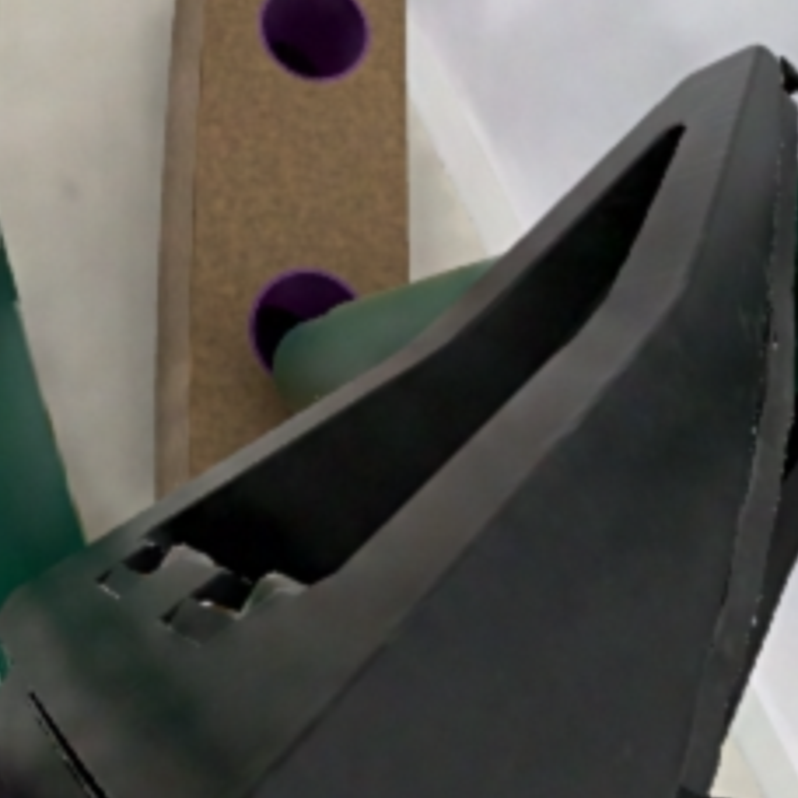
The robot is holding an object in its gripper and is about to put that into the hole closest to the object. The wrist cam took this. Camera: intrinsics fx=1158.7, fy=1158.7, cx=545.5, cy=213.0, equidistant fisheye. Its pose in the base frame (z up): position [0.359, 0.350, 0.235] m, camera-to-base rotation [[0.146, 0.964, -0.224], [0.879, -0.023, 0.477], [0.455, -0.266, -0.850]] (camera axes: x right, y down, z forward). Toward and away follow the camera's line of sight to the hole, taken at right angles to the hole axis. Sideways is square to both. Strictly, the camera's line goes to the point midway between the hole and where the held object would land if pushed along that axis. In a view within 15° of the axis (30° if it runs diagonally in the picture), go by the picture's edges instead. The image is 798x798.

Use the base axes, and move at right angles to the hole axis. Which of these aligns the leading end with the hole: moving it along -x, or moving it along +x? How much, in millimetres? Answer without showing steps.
-x, 8 mm

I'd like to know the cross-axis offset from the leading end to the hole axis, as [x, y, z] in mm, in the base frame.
[-8.0, -0.1, 0.0]

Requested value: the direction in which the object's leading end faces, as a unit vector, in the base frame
[-0.08, -0.07, -0.99]

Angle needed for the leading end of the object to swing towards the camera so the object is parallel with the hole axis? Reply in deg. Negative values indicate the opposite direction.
-2

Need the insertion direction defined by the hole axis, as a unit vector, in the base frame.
[0.00, 0.00, -1.00]
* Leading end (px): [321, 371]
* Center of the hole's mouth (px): [310, 330]
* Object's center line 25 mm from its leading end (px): [377, 361]
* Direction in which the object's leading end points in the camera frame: [-0.53, 0.19, 0.83]
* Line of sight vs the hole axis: 19°
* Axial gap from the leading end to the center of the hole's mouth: 3 mm
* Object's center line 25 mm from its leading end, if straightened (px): [365, 348]
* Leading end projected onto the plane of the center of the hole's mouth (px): [316, 374]
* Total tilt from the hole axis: 6°
